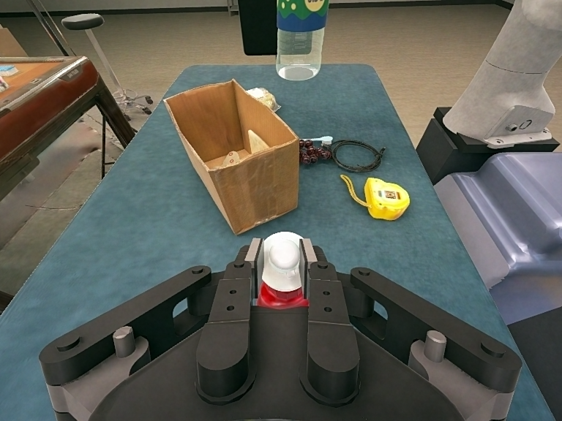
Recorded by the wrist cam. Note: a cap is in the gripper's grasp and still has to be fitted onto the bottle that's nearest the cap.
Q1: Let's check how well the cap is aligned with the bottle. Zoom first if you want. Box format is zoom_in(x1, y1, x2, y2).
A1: zoom_in(210, 220, 340, 350)
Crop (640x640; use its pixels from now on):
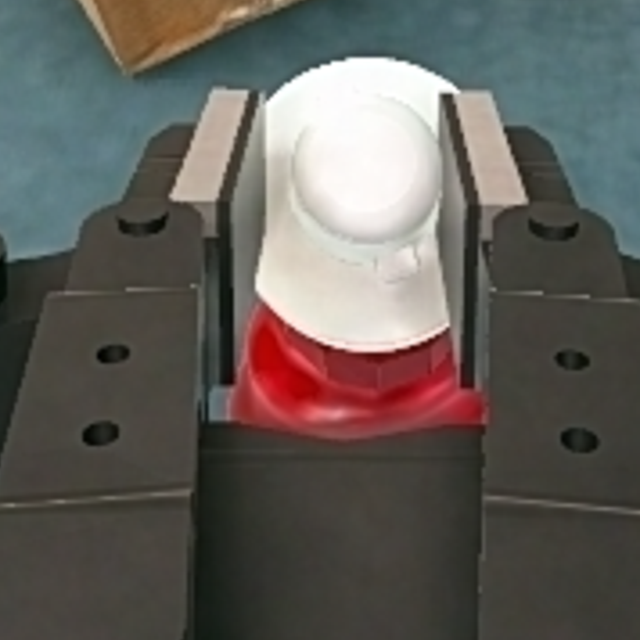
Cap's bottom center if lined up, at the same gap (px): (371, 188)
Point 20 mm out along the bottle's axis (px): (371, 211)
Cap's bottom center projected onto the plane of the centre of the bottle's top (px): (371, 283)
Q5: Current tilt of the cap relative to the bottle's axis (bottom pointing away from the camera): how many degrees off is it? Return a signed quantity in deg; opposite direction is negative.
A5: +16
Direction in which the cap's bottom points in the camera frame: [0.03, 0.39, 0.92]
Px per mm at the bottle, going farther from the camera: 5.3
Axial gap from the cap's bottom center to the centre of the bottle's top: 28.0 mm
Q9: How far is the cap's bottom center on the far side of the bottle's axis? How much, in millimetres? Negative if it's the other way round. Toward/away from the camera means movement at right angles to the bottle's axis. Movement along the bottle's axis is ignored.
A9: -4.0
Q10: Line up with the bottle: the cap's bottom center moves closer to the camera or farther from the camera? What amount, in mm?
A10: Farther, 4.0 mm
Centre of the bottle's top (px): (372, 262)
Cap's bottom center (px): (370, 211)
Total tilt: 16°
